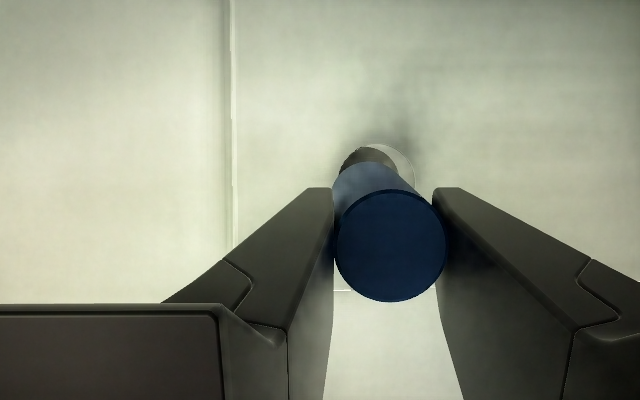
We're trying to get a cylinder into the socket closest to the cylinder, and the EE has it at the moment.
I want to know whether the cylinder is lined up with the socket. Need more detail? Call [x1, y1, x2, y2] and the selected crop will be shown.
[210, 100, 500, 390]
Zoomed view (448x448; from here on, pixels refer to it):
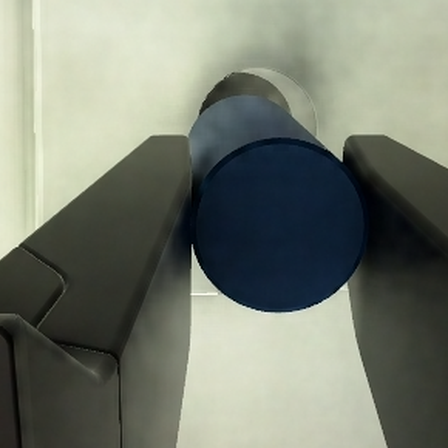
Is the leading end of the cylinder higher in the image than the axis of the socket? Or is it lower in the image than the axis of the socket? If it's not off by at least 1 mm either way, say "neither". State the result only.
Lower
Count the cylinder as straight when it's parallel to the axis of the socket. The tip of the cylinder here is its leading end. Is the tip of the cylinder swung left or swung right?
It's swung right.
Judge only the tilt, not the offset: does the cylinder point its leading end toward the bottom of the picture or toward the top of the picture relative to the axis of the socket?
Up
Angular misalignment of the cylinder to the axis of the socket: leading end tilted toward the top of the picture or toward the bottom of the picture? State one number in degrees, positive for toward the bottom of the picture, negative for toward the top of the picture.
-6
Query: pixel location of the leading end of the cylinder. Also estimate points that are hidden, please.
[244, 154]
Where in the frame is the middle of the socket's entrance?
[257, 128]
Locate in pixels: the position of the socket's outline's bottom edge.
[257, 188]
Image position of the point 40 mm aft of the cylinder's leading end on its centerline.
[271, 209]
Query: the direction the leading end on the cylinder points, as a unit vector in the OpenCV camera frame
[0.00, -0.13, 0.99]
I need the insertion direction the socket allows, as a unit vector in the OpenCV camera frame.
[-0.12, -0.03, 0.99]
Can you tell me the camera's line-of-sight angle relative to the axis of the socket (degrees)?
12°
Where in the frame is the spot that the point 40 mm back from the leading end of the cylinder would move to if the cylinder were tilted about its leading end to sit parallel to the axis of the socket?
[321, 167]
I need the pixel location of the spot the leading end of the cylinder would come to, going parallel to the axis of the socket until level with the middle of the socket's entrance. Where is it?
[236, 153]
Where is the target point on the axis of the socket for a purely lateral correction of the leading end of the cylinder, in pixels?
[266, 128]
